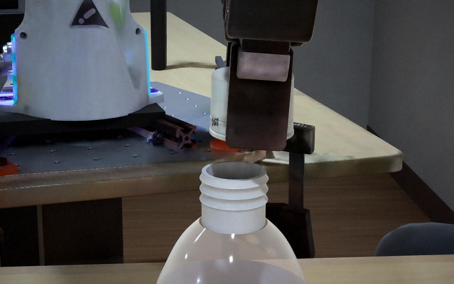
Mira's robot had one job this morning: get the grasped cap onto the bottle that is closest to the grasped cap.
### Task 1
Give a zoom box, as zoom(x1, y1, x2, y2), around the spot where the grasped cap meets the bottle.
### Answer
zoom(160, 50, 330, 220)
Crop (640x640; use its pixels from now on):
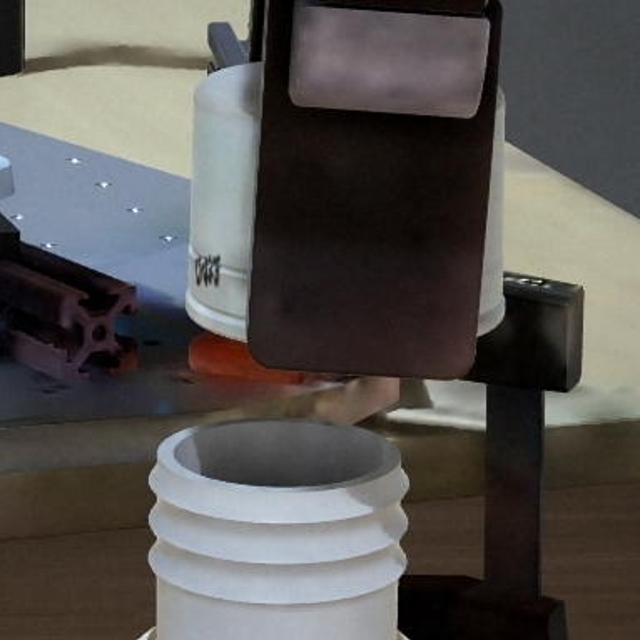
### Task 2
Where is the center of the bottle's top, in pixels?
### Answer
(279, 453)
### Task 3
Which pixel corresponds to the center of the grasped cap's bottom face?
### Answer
(344, 311)
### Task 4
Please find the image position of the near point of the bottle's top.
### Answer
(277, 492)
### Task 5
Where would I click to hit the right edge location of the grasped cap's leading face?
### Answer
(504, 314)
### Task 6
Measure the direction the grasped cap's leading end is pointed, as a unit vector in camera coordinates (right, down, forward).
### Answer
[-0.01, 0.96, 0.27]
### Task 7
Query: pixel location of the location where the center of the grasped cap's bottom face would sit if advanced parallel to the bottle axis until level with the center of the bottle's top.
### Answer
(341, 457)
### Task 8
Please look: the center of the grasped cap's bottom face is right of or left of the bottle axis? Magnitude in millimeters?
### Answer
6.4 mm right
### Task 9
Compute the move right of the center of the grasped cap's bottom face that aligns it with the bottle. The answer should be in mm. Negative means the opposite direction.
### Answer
-6.4
